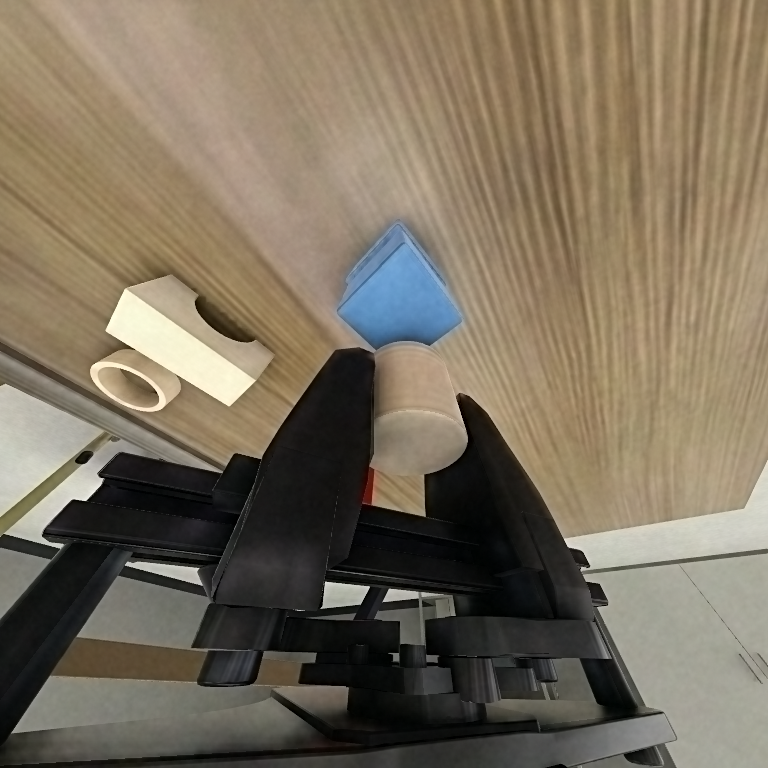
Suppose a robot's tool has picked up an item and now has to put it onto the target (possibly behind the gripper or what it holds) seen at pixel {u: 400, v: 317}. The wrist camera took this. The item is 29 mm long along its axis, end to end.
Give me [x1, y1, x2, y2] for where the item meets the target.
[250, 160, 540, 450]
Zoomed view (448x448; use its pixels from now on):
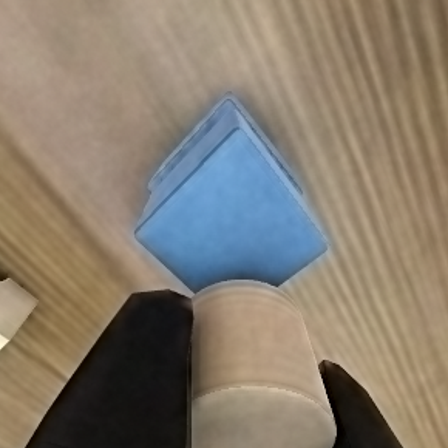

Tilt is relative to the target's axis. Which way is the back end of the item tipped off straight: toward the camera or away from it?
The back end is tipped away from the camera.

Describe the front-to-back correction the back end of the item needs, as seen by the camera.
Leaning toward the camera

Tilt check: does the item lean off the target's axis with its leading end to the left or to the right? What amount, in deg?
Left, 1 deg

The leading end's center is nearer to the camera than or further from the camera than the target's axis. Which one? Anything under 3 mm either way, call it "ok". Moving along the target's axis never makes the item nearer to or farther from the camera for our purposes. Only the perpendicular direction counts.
Further

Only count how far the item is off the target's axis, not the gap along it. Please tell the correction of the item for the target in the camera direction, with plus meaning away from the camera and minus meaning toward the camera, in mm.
-20 mm
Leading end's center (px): (237, 333)
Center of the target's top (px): (231, 243)
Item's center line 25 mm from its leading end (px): (245, 424)
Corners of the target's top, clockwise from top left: (239, 124), (334, 249), (226, 327), (129, 236)
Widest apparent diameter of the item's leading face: 129 px
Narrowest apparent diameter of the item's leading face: 100 px
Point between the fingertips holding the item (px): (234, 363)
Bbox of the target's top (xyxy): [129, 124, 334, 327]
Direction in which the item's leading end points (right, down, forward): [0.01, -0.66, 0.76]
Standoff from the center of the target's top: 4 mm
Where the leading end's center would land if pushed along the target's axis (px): (237, 323)
